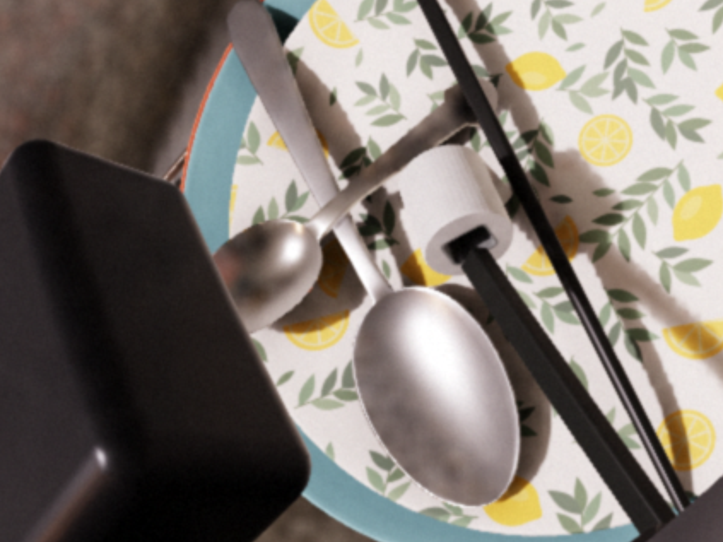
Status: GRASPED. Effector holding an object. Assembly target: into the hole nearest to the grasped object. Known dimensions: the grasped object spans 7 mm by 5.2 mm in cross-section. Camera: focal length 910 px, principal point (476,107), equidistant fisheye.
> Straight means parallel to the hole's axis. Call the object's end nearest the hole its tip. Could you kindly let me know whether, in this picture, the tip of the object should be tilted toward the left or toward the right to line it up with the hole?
The tip should be tilted toward the right.

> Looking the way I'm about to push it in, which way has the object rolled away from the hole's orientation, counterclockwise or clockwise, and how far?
Counterclockwise, 39°.

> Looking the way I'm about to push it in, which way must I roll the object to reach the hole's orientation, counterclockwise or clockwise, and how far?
Clockwise, 39°.

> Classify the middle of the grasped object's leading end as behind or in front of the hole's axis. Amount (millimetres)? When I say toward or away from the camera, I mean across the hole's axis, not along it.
behind, 1 mm

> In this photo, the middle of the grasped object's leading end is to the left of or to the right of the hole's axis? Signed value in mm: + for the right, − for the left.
0
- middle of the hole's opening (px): (469,245)
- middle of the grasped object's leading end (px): (473,256)
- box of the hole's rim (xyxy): [441, 224, 497, 265]
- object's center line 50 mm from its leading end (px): (578,411)
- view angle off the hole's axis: 52°
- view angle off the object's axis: 53°
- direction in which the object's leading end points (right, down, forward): [-0.45, -0.55, 0.70]
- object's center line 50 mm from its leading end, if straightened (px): (546,429)
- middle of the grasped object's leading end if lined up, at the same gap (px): (473,254)
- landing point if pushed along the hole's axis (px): (469,247)
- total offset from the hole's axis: 1 mm
